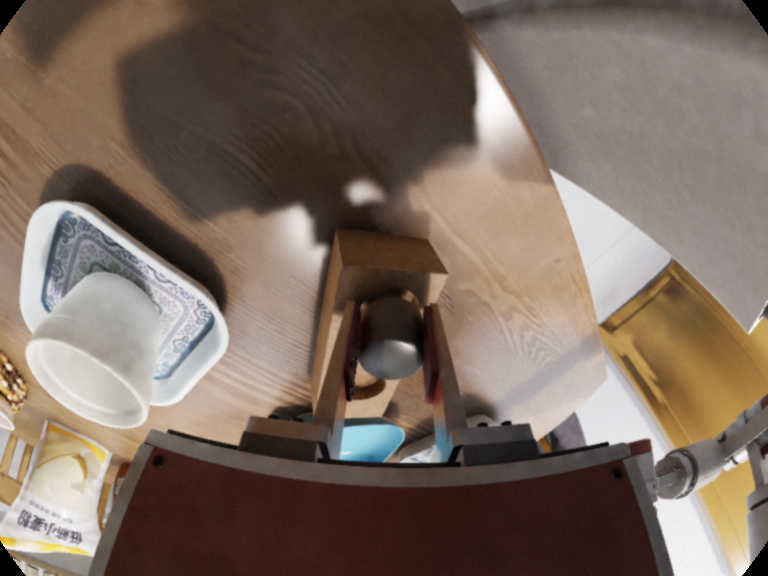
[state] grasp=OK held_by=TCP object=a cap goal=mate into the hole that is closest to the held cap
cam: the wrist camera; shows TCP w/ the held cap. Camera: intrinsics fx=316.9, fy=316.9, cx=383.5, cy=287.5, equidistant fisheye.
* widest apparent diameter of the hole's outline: 61 px
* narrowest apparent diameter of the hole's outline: 43 px
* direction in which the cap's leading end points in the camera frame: [0.03, -0.60, 0.80]

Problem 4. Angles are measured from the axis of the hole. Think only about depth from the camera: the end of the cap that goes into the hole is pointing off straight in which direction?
Away from the camera
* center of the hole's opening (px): [389, 311]
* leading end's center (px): [391, 321]
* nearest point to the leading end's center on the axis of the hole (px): [392, 321]
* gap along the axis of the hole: 7 mm
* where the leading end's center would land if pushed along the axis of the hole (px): [388, 311]

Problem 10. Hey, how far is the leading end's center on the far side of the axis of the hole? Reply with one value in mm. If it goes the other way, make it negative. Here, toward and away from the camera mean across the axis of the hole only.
0
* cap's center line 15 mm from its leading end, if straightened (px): [398, 343]

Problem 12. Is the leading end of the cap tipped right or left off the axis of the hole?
right
